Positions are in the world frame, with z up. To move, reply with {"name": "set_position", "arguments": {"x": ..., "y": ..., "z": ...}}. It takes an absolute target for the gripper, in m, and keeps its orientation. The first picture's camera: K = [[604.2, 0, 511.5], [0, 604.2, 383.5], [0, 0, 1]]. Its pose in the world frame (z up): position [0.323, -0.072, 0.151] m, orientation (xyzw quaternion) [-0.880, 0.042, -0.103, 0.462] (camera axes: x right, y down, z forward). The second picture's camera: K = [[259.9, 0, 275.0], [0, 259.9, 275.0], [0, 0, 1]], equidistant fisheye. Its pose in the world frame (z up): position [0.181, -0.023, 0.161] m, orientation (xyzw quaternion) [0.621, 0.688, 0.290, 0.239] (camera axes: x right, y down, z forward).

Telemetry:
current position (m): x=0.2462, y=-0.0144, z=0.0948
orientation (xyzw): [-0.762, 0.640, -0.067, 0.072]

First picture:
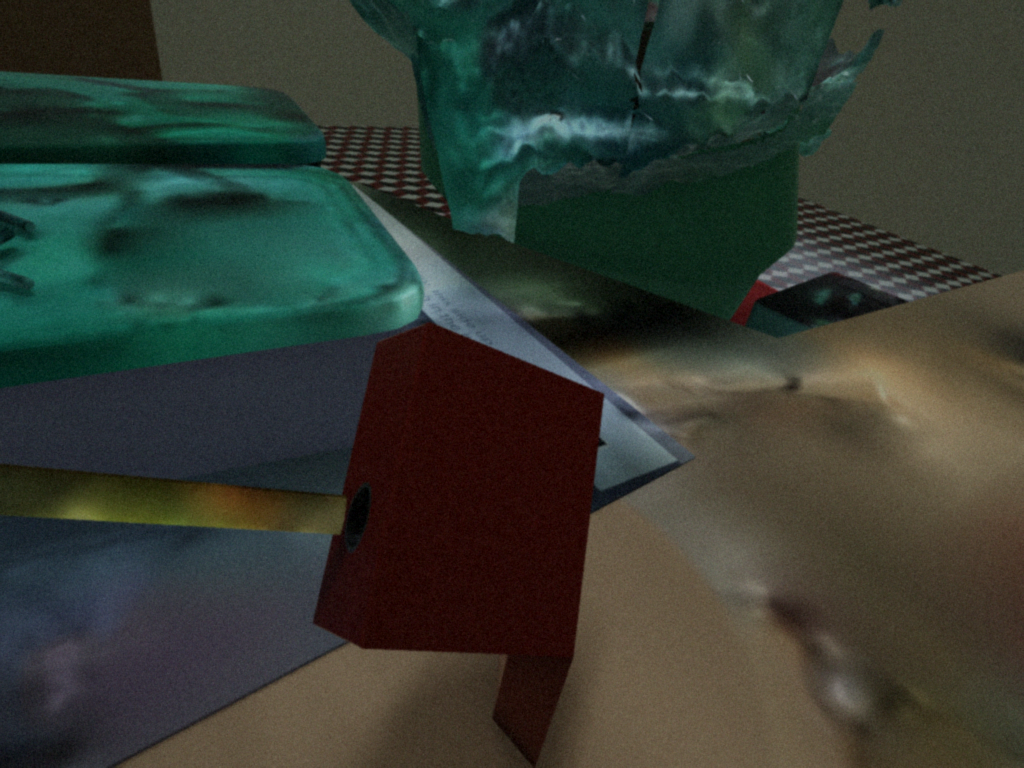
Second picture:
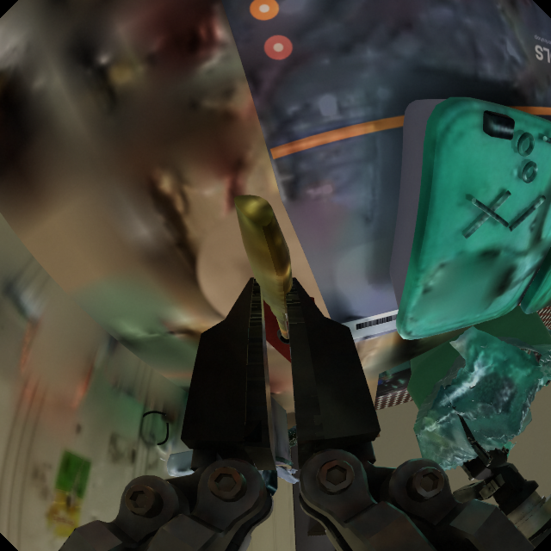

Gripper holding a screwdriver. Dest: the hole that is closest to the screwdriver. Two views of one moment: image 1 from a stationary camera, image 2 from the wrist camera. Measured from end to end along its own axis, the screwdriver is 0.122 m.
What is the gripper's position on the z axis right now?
0.0948
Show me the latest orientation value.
[-0.762, 0.640, -0.067, 0.072]
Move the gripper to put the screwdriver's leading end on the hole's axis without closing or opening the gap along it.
{"name": "set_position", "arguments": {"x": 0.2464, "y": -0.0147, "z": 0.0951}}
